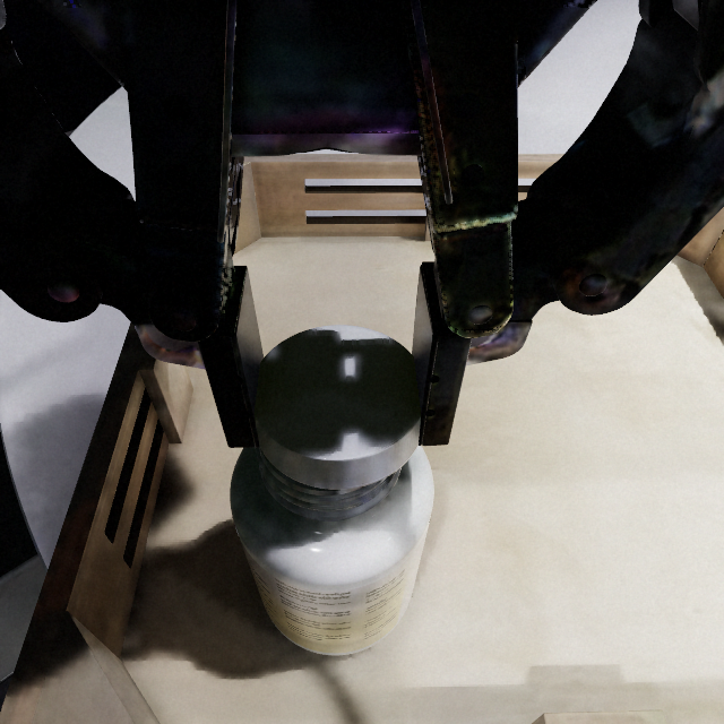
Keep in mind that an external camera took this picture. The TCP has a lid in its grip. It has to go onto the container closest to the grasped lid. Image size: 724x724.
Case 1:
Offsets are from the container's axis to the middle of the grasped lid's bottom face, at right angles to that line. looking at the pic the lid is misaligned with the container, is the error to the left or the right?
to the right
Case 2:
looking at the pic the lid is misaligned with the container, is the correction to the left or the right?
to the left
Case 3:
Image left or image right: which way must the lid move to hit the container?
Image left
